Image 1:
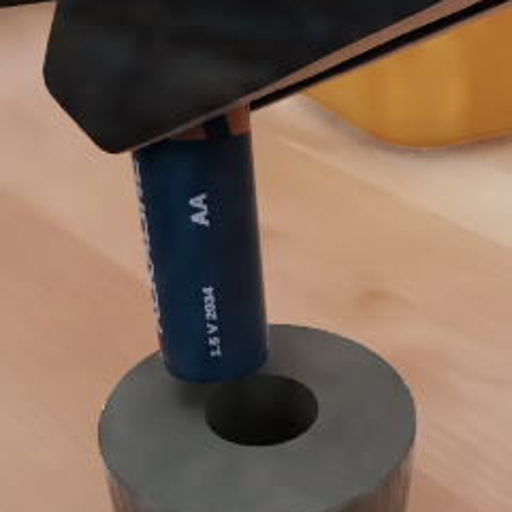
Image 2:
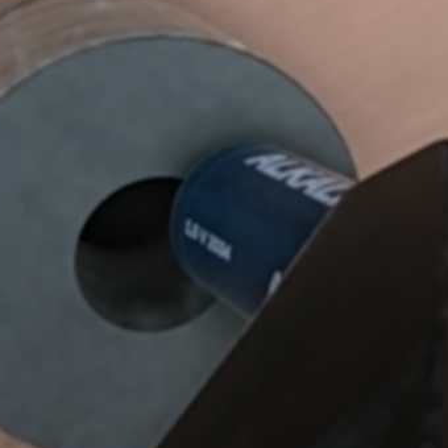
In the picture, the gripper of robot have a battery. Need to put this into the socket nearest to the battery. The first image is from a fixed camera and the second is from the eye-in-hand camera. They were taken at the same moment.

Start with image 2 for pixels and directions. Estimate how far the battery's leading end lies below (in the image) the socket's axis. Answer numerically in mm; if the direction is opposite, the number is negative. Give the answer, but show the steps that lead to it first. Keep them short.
Leading end at (240, 214), socket at (157, 254)
Gap along the axis ≈ 3.5 mm
Pushed straight in, it lands at (232, 205)
Its miss has a component of 41.1 px up in the image
Scale that way ≈ 10.31 px/mm
Offset = 41.1 / 10.31 = 4.0 mm
Answer: -4.0
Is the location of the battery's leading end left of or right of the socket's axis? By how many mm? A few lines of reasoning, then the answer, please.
Leading end at (240, 214), socket at (157, 254)
Gap along the axis ≈ 3.5 mm
Pushed straight in, it lands at (232, 205)
Its miss has a component of 76.8 px right
Scale that way ≈ 10.71 px/mm
Offset = 76.8 / 10.71 = 7.2 mm
Answer: Right, 7.2 mm
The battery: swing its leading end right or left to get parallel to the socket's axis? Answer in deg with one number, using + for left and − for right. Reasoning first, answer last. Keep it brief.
Leading end at (240, 214)
10 mm back along its center line: (289, 243)
If it were straight, that would be at (265, 245)
The difference has a component of 24.7 px right
At about 11.5 px/mm, that's 24.7 / 11.5 = 2.1 mm
Its back end leans asin(2.1 / 10) = 12° that way, so its leading end points left
Answer: -12
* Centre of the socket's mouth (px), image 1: (262, 408)
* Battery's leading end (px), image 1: (217, 362)
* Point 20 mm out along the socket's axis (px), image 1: (254, 278)
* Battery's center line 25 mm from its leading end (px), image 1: (195, 175)
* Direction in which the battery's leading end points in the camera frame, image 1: [0.00, 0.90, 0.44]
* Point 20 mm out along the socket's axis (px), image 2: (196, 327)
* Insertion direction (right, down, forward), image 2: [-0.38, -0.10, 0.92]
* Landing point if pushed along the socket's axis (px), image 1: (219, 383)
